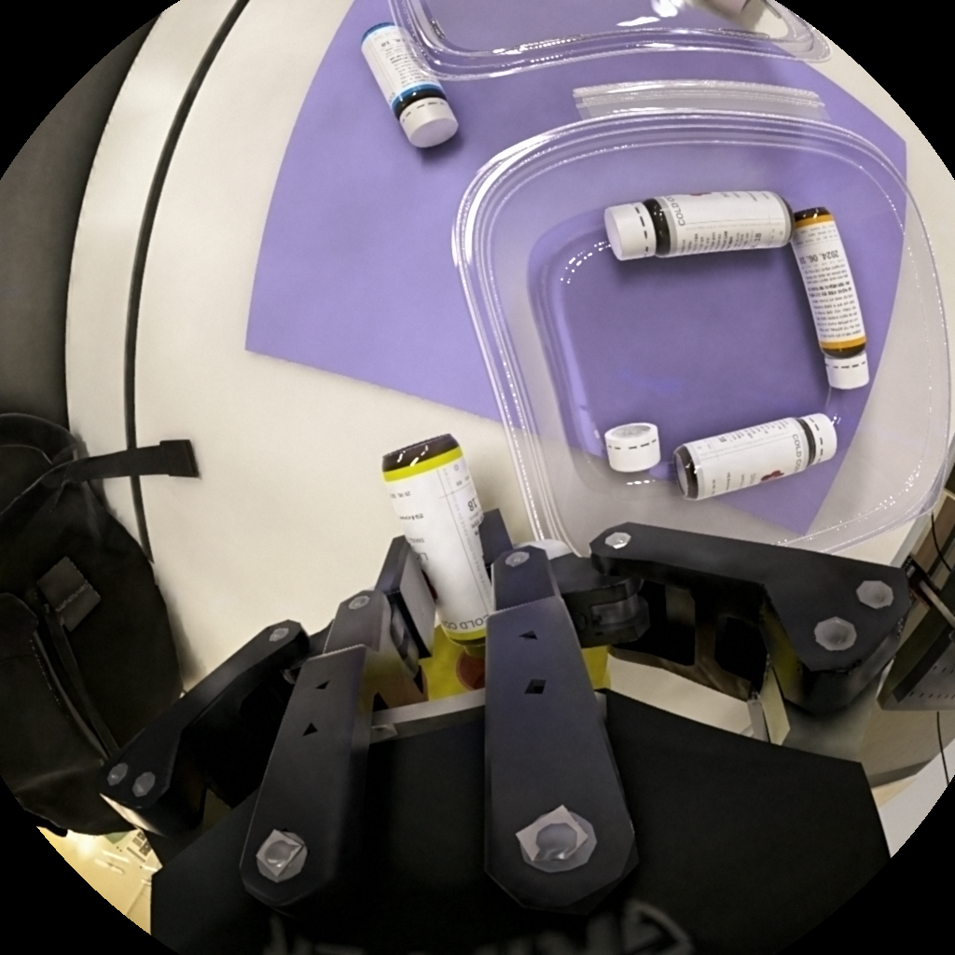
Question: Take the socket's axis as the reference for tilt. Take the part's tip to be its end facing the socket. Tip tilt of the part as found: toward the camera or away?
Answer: As found, the tip is tilted 8° toward the camera.
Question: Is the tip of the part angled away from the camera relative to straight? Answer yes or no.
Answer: no
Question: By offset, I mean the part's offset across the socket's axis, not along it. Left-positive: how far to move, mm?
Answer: -2 mm
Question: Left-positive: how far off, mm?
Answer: 2 mm
